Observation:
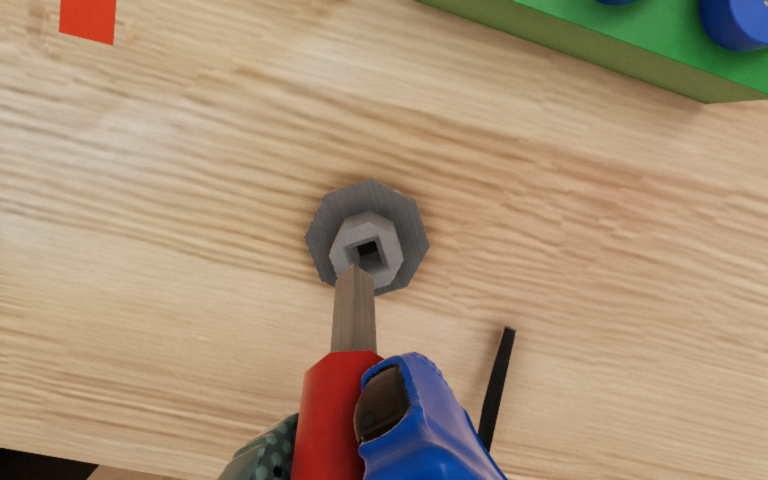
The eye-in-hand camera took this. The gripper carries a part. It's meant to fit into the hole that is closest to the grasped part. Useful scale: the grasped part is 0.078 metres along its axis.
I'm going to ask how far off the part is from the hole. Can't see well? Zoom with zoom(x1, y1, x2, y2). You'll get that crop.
zoom(260, 190, 450, 380)
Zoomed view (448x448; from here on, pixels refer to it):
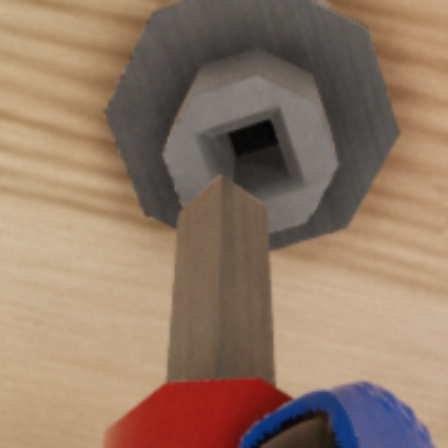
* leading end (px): (223, 201)
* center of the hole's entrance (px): (250, 160)
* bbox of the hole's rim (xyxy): [198, 110, 302, 208]
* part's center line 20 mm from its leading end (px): (221, 327)
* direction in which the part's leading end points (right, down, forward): [-0.05, -0.56, 0.83]
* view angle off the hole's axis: 18°
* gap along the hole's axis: 28.0 mm
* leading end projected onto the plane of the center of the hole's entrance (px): (232, 134)
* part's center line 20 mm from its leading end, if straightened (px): (213, 272)
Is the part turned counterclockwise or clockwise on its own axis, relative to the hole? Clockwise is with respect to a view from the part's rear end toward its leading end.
counterclockwise
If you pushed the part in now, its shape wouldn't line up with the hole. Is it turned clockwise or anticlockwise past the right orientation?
It's turned anticlockwise past it.
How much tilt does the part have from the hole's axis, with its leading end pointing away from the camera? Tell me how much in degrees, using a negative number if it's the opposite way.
-18
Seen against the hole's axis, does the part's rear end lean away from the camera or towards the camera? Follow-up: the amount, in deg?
18° away
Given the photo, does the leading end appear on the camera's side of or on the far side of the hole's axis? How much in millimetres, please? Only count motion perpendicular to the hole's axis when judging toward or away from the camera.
3.6 mm to the camera's side
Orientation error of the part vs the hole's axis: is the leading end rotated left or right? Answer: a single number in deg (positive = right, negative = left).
-4
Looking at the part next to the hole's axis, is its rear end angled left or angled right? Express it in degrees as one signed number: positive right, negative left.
4
